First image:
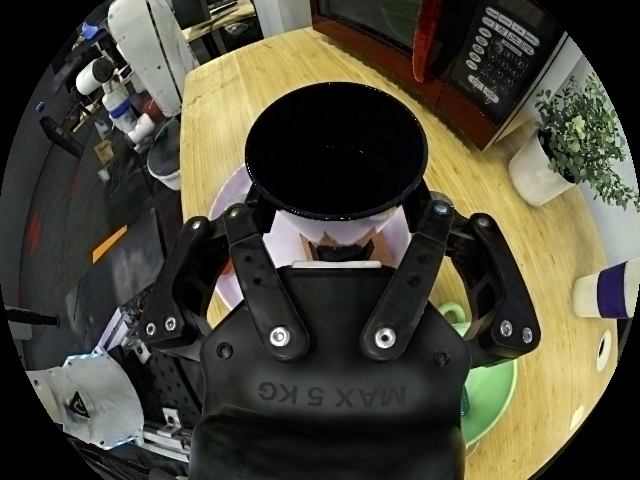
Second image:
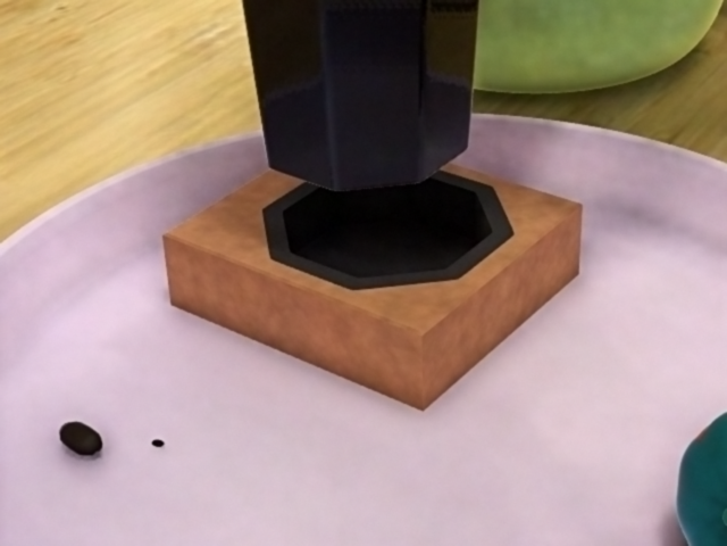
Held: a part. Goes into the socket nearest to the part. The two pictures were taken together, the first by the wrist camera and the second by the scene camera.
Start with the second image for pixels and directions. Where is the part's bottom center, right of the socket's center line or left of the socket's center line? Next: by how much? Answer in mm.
left, 5.1 mm
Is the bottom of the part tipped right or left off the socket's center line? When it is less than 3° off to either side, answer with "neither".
neither
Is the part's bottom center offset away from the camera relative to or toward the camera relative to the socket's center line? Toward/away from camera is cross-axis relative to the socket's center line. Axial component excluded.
toward
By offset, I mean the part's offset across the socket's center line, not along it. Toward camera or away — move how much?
4.5 mm away from the camera.
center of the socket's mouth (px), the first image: [341, 245]
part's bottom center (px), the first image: [340, 231]
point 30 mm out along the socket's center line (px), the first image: [341, 237]
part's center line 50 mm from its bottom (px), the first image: [339, 209]
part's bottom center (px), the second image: [363, 141]
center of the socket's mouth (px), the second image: [385, 221]
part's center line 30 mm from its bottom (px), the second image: [359, 32]
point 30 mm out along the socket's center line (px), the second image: [382, 120]
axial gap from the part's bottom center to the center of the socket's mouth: 26.4 mm
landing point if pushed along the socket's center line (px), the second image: [367, 230]
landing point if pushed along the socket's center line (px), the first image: [340, 238]
